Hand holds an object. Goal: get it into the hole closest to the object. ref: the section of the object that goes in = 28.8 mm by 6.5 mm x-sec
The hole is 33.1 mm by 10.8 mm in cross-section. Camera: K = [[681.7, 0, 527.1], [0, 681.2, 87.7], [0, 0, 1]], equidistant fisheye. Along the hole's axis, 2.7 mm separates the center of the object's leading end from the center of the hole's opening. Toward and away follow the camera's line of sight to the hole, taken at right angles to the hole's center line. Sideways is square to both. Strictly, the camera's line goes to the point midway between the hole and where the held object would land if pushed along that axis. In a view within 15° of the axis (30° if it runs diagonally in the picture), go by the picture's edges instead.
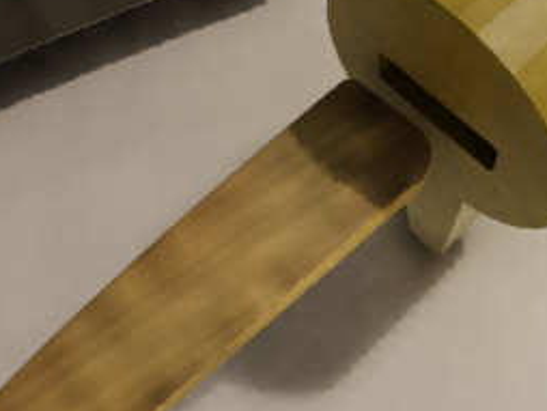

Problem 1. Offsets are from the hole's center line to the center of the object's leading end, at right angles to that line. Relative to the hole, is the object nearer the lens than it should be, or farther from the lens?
Farther
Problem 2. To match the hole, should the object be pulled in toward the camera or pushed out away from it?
Pulled in
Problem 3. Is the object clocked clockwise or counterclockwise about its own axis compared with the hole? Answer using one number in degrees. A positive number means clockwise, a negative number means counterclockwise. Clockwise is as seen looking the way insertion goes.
1
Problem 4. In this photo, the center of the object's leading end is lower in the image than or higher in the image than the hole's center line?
Higher
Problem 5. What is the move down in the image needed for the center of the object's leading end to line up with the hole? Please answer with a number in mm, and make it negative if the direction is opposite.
3.4
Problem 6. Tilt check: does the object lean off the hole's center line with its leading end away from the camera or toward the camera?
Away
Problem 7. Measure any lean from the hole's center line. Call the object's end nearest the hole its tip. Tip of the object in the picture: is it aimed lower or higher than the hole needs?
lower
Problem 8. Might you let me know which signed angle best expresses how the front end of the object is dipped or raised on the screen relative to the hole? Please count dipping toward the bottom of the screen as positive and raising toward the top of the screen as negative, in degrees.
+3°
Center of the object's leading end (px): [402, 117]
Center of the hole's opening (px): [434, 111]
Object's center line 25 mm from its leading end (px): [315, 190]
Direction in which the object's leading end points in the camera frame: [0.64, -0.56, 0.52]
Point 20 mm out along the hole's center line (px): [364, 175]
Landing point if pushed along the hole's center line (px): [411, 110]
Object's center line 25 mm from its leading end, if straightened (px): [318, 194]
